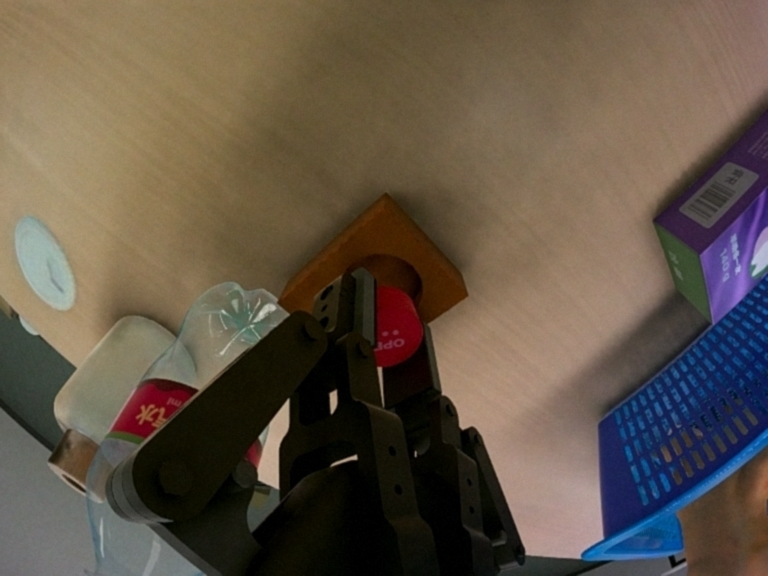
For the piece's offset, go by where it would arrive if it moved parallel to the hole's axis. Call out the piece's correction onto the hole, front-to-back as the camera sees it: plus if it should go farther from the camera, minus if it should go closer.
-5 mm

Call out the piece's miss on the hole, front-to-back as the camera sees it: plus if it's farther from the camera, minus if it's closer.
+5 mm

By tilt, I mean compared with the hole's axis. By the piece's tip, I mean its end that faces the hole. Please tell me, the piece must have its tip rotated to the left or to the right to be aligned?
To the right.

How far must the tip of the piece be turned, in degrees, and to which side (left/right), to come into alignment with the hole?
13 degrees, right

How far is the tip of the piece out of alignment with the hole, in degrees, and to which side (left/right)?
13 degrees, left
